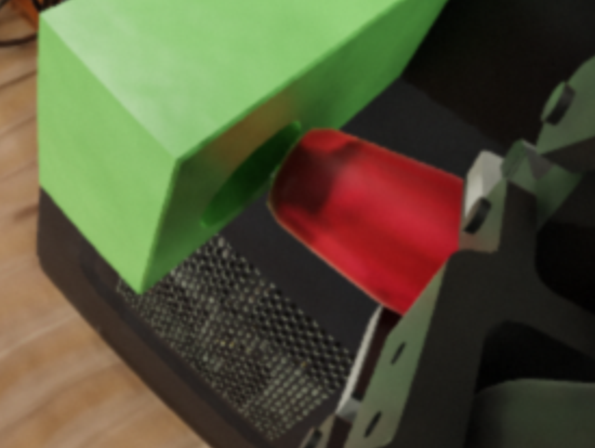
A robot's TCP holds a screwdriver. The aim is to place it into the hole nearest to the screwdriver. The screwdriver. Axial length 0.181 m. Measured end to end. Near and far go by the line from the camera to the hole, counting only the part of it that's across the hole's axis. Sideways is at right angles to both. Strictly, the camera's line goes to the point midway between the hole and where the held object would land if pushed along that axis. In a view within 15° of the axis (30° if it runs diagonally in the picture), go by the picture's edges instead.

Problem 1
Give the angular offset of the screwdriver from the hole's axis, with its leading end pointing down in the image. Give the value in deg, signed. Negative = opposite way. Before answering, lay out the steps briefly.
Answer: Leading end at x=283, y=162
30 mm back along its center line: x=417, y=240
If it were straight, that would be at x=400, y=266
The difference has a component of 32.2 px up in the image
At about 5.26 px/mm, that's 32.2 / 5.26 = 6.1 mm
Its back end leans asin(6.1 / 30) = 12° that way, so its leading end points down in the image
=> 12
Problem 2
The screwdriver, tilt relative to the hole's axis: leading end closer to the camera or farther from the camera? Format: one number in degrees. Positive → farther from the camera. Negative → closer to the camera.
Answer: -5
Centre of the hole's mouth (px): x=252, y=175
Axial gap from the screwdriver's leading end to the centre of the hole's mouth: 2.9 mm
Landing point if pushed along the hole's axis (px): x=272, y=152
